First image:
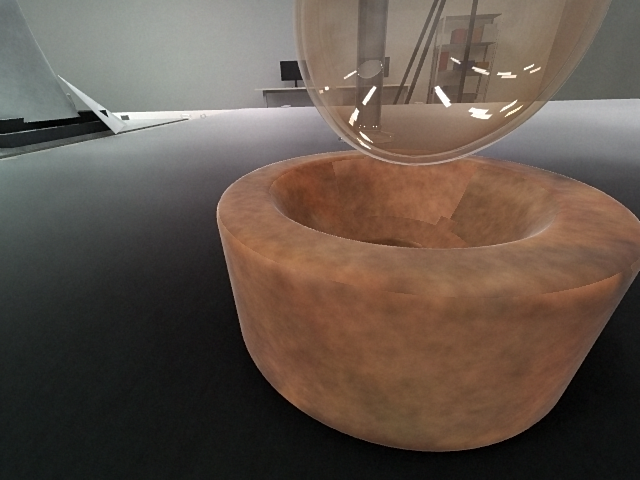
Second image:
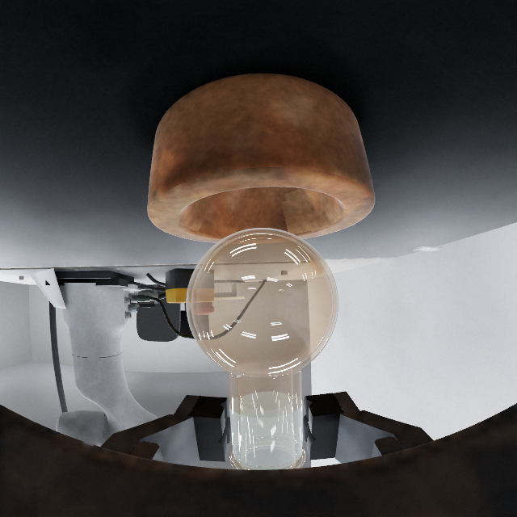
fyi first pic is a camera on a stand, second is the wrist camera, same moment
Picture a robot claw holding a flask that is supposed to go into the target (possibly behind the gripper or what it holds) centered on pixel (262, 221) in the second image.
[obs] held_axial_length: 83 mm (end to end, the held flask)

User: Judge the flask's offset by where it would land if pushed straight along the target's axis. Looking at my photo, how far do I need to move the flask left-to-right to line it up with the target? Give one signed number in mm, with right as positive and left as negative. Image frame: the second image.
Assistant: +1 mm
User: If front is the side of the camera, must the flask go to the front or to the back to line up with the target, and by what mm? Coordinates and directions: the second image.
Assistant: To the back, 2 mm.
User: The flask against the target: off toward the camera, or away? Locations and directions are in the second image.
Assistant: toward the camera
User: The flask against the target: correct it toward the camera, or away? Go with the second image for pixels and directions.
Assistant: away
